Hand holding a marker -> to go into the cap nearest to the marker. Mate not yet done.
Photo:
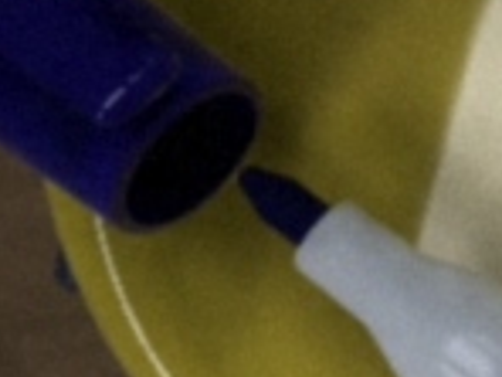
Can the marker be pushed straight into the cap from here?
Yes. It's lined up and straight, so push it straight in.
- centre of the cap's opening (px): (195, 160)
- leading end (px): (240, 170)
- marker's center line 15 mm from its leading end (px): (400, 293)
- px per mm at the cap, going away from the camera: 6.0
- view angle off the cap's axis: 69°
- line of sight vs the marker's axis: 70°
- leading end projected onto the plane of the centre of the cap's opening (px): (207, 145)
